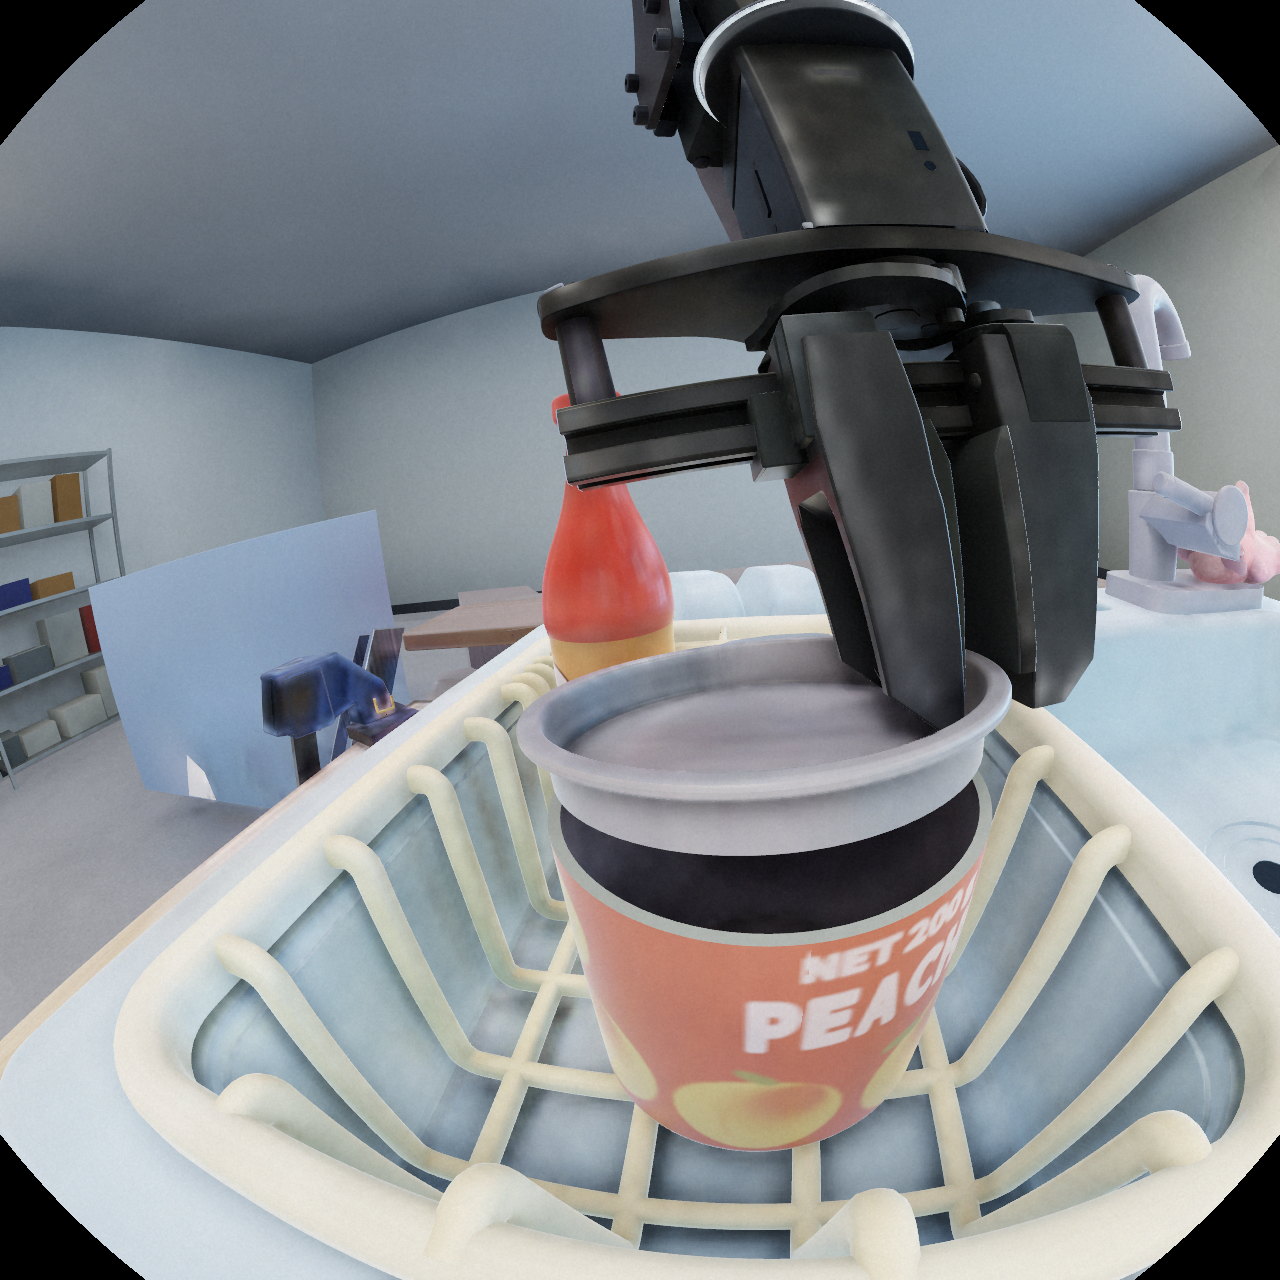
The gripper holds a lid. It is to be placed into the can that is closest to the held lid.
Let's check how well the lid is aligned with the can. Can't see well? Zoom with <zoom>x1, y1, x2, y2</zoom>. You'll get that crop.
<zoom>380, 390, 1110, 1120</zoom>
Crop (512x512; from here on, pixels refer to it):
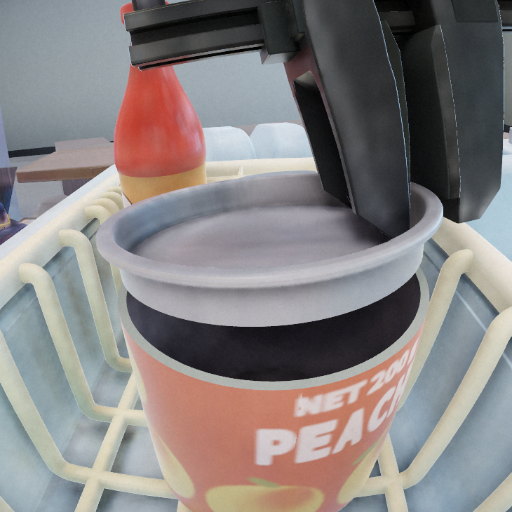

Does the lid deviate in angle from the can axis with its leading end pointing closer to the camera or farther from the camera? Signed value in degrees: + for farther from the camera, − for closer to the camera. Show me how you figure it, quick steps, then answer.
Leading end at [270, 247]
10 mm back along its center line: [266, 197]
If it were straight, that would be at [269, 199]
The difference has a component of 1.7 px farther from the camera
At about 1.71 px/mm, that's 1.7 / 1.71 = 1.0 mm
Its top leans asin(1.0 / 10) = 6° that way, so its leading end points closer to the camera
So: -6

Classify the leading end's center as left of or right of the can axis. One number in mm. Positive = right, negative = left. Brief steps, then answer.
Leading end at [270, 247], can at [273, 277]
Gap along the axis ≈ 6.9 mm
Pushed straight in, it lands at [271, 277]
Its miss has a component of 2.3 px left
Scale that way ≈ 4.87 px/mm
Offset = 2.3 / 4.87 = 0.5 mm
So: -0.5
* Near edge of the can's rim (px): [272, 383]
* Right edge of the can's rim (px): [413, 268]
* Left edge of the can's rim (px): [132, 276]
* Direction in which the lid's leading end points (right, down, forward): [0.13, 0.98, 0.15]
